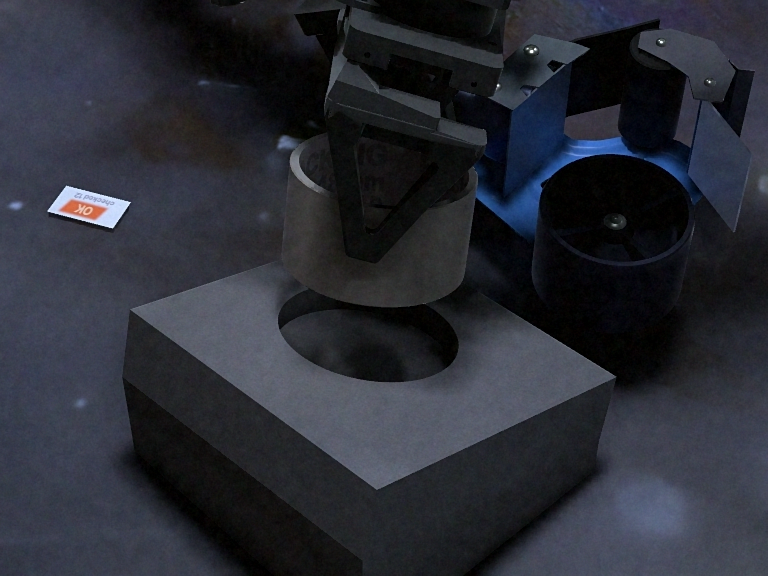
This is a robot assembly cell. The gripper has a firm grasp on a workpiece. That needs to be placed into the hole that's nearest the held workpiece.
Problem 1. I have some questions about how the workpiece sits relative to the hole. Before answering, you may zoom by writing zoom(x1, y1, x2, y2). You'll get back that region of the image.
zoom(220, 170, 530, 480)
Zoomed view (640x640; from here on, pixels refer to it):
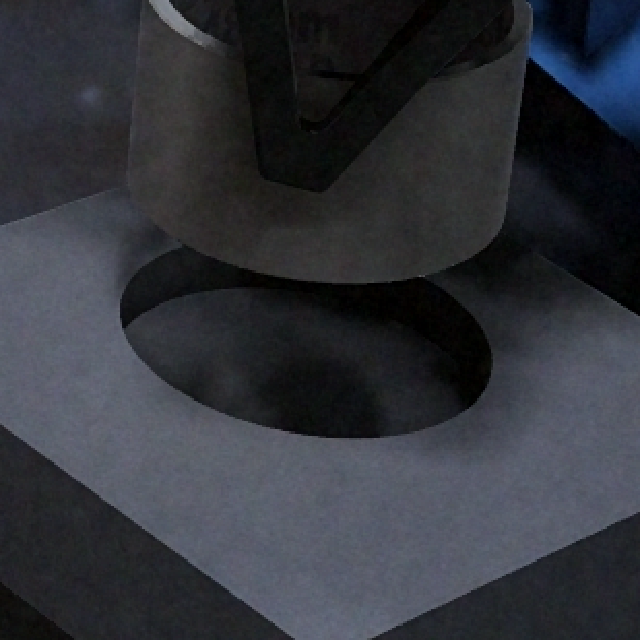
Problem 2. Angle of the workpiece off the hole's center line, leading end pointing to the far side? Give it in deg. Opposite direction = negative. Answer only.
-1
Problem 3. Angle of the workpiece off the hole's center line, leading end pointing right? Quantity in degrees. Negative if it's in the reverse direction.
3
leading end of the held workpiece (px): [316, 190]
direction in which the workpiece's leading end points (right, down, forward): [-0.11, 0.87, 0.48]
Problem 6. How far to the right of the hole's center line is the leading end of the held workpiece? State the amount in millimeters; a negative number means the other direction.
-3.9
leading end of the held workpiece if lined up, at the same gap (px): [331, 203]
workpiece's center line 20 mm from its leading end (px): [325, 110]
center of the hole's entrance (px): [306, 332]
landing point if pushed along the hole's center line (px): [291, 319]
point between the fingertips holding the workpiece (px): [298, 100]
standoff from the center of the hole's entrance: 33.9 mm
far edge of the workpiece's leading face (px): [332, 106]
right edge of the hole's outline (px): [492, 368]
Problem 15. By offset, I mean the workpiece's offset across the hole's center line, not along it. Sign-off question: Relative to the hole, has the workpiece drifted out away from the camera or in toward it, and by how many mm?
Out away from the camera, 4.5 mm
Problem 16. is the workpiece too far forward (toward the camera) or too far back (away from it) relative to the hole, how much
too far back, 4.5 mm
